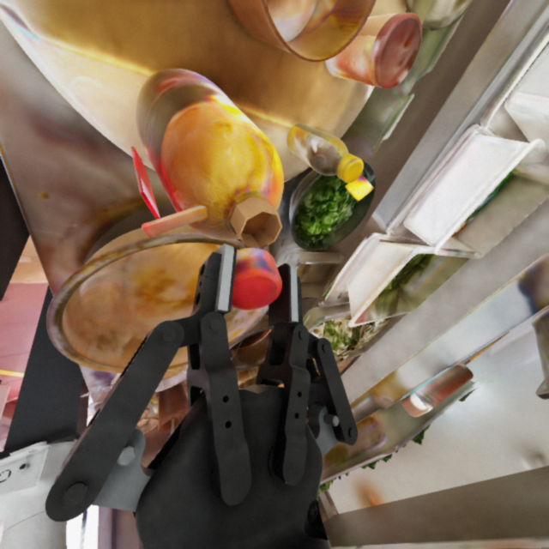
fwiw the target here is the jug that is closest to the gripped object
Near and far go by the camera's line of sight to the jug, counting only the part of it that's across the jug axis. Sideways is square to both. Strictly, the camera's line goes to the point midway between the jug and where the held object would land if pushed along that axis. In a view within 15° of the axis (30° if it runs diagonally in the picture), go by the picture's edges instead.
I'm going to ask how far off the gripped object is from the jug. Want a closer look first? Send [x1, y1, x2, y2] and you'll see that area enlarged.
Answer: [190, 160, 340, 310]
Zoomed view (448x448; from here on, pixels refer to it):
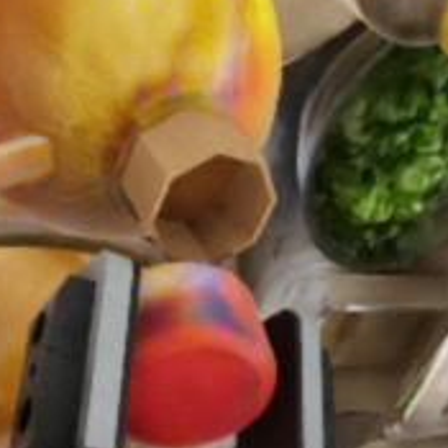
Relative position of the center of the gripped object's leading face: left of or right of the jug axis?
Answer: Left
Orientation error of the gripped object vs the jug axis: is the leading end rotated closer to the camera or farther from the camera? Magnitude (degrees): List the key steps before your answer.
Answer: Leading end at [175, 324]
20 mm back along its center line: [191, 391]
If it were straight, that would be at [211, 388]
The difference has a component of 6.3 px closer to the camera
At about 2.99 px/mm, that's 6.3 / 2.99 = 2.1 mm
Its back end leans asin(2.1 / 20) = 6° that way, so its leading end points farther from the camera
So: Farther, 6°
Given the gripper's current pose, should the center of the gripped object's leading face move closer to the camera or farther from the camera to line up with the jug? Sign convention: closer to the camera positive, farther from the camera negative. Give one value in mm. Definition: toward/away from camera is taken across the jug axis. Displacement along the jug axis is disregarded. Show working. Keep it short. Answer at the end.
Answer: Leading end at [175, 324], jug at [214, 212]
Gap along the axis ≈ 8.8 mm
Pushed straight on, it lands at [161, 299]
Its miss has a component of 44.7 px farther from the camera
Scale that way ≈ 3.35 px/mm
Offset = 44.7 / 3.35 = 13.3 mm
So: 13.3
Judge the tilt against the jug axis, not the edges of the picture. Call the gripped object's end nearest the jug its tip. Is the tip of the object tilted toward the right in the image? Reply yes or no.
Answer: yes
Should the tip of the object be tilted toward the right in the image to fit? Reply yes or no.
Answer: no
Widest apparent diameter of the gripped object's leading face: 163 px
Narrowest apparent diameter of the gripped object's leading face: 119 px
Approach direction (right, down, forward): [-0.43, -0.67, 0.61]
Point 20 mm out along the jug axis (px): [255, 269]
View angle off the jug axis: 42°
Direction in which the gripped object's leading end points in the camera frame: [-0.24, -0.69, 0.68]
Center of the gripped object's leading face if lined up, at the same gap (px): [231, 236]
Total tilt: 12°
